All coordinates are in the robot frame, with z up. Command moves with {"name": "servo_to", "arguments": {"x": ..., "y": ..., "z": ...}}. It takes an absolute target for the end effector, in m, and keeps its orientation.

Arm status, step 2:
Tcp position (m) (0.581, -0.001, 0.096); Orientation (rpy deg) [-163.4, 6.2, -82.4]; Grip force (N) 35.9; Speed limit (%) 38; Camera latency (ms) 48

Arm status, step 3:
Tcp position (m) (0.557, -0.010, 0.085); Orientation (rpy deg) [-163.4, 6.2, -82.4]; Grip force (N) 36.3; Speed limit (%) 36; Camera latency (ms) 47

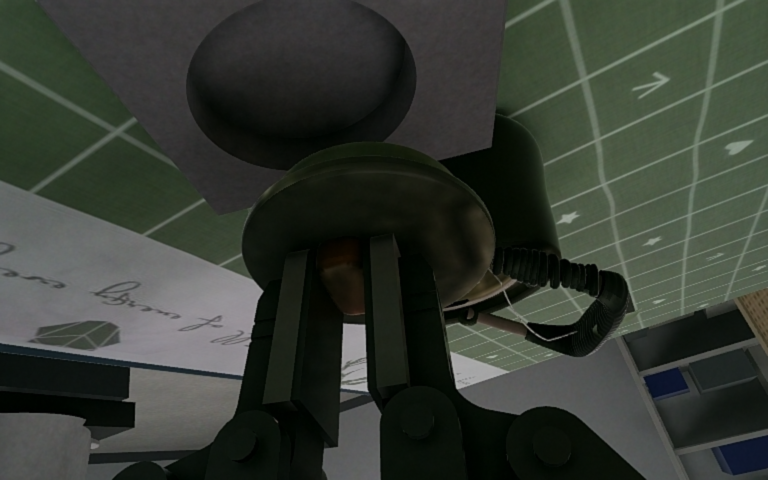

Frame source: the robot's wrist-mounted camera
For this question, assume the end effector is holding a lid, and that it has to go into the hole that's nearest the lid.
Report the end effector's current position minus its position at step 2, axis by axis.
(-0.024, -0.009, -0.011)

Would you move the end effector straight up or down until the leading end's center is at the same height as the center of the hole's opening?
{"name": "servo_to", "arguments": {"x": 0.557, "y": -0.010, "z": 0.051}}

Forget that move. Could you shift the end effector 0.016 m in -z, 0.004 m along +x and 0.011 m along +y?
{"name": "servo_to", "arguments": {"x": 0.561, "y": 0.001, "z": 0.069}}
